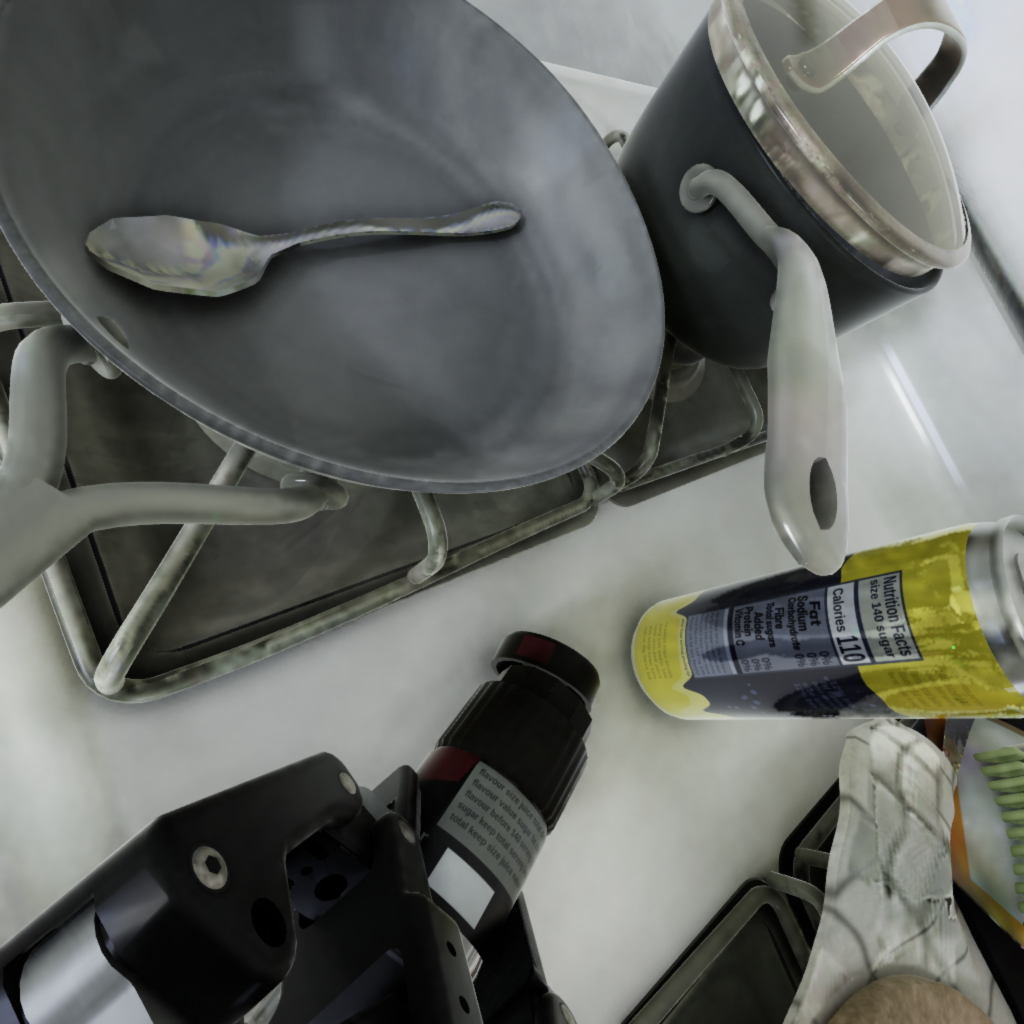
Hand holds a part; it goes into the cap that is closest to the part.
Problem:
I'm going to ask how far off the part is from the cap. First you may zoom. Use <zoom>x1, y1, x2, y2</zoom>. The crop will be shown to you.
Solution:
<zoom>370, 510, 750, 890</zoom>
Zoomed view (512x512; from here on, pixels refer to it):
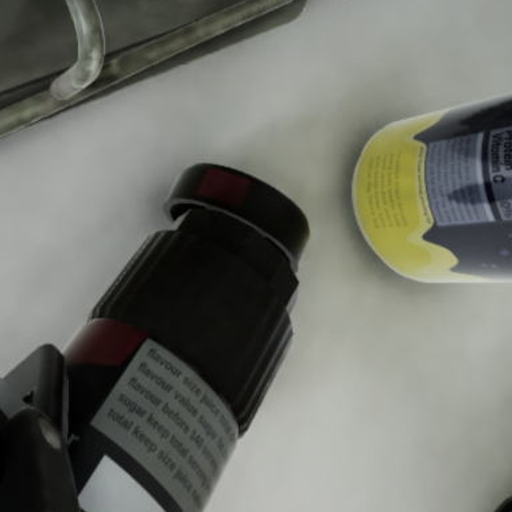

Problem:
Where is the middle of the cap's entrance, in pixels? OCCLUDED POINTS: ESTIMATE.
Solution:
(228, 238)

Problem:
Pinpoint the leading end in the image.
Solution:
(235, 259)

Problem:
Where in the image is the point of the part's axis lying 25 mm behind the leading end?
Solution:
(183, 342)

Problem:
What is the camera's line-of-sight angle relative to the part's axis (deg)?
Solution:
62

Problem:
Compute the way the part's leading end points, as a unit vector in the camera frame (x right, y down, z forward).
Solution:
[0.52, -0.55, 0.65]

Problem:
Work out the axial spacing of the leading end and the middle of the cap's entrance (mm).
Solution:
9.9

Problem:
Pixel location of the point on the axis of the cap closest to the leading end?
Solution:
(214, 271)

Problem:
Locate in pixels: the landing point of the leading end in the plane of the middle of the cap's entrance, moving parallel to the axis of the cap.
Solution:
(250, 224)

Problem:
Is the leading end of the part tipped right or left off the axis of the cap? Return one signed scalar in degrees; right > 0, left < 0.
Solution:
8

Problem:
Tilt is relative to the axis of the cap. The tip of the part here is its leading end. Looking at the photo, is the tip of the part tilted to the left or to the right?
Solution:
To the right.

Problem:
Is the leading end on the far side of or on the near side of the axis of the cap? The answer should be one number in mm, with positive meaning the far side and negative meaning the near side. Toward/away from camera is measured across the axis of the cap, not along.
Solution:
-19.3

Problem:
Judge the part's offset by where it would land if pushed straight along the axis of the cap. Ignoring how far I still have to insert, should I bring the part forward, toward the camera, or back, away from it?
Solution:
I should bring it back.

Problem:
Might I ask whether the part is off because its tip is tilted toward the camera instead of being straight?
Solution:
No

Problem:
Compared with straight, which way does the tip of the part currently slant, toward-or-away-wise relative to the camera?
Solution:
Away from the camera
